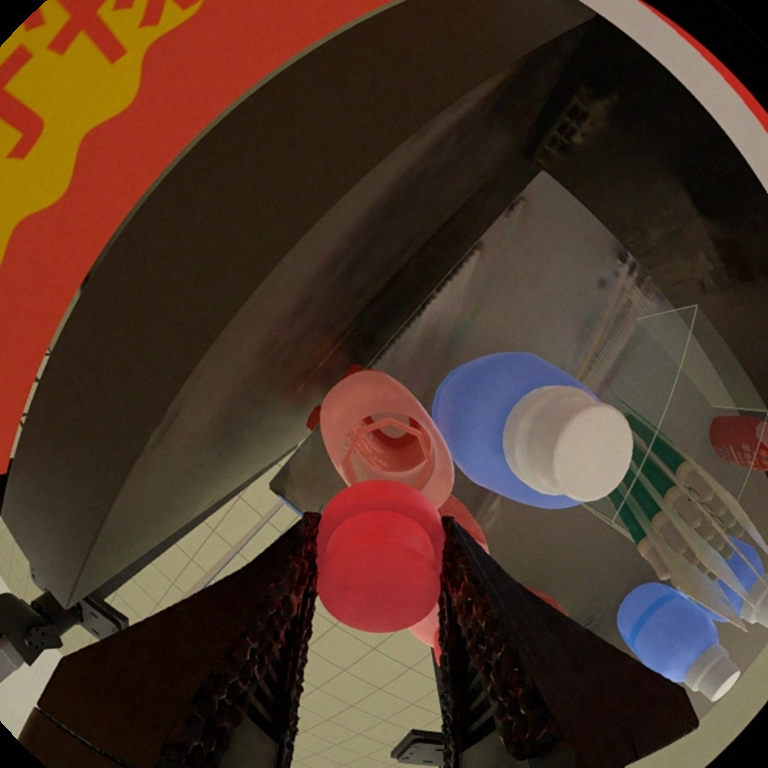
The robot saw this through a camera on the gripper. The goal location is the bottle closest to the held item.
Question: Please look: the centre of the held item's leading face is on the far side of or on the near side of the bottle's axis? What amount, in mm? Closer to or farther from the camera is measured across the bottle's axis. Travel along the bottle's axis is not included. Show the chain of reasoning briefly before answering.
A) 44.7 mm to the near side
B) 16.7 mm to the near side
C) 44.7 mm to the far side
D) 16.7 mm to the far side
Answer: Leading end at [380, 537], bottle at [388, 464]
Gap along the axis ≈ 21.9 mm
Pushed straight on, it lands at [381, 510]
Its miss has a component of 45.8 px to the far side
Scale that way ≈ 2.75 px/mm
Offset = 45.8 / 2.75 = 16.7 mm
So: D
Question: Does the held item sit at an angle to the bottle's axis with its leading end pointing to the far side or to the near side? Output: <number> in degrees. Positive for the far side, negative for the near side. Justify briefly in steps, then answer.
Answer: Leading end at [380, 537]
20 mm back along its center line: [379, 576]
If it were straight, that would be at [379, 572]
The difference has a component of 4.1 px to the far side
At about 3.41 px/mm, that's 4.1 / 3.41 = 1.2 mm
Its back end leans asin(1.2 / 20) = 3° that way, so its leading end points to the near side
So: -3
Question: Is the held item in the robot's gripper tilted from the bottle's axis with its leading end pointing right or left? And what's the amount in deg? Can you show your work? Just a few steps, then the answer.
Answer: Leading end at [380, 537]
20 mm back along its center line: [379, 576]
If it were straight, that would be at [379, 572]
The difference has a component of 0.1 px left
At about 4.22 px/mm, that's 0.1 / 4.22 = 0.0 mm
Its back end leans asin(0.0 / 20) = 0° that way
So: 0°
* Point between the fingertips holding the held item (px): [381, 532]
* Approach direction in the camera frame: [0.01, -0.02, 1.00]
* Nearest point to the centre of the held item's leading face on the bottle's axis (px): [388, 483]
